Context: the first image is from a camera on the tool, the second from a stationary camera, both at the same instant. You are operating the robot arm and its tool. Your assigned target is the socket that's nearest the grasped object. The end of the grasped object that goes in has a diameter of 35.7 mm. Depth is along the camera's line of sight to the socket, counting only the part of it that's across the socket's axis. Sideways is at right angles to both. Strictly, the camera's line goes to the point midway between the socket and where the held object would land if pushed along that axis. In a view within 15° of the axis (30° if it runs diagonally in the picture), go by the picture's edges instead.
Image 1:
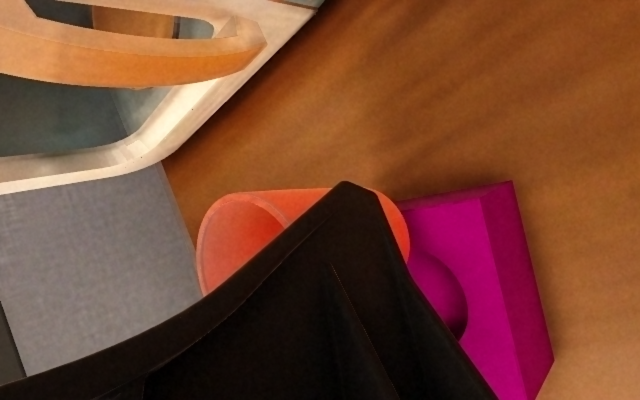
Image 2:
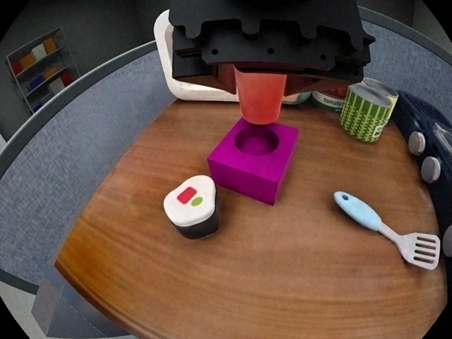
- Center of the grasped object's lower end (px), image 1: [368, 236]
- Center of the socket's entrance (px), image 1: [413, 300]
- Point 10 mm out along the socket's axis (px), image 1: [398, 312]
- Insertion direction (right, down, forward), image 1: [0.63, -0.20, 0.75]
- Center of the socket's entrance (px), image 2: [256, 139]
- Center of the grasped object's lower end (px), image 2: [260, 116]
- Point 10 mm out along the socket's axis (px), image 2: [256, 129]
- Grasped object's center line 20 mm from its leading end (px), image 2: [260, 95]
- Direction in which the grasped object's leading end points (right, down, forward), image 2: [0.09, 0.69, 0.72]
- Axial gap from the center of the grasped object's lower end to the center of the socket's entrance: 7.0 mm
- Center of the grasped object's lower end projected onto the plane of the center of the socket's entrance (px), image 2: [260, 122]
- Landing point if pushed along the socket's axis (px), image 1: [379, 231]
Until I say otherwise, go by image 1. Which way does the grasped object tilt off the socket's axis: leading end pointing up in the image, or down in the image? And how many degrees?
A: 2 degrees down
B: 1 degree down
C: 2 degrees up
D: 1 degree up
A
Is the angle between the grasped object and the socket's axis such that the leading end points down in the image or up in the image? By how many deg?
2 degrees down
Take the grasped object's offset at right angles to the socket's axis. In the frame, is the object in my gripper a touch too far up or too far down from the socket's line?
up
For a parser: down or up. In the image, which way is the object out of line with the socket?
up
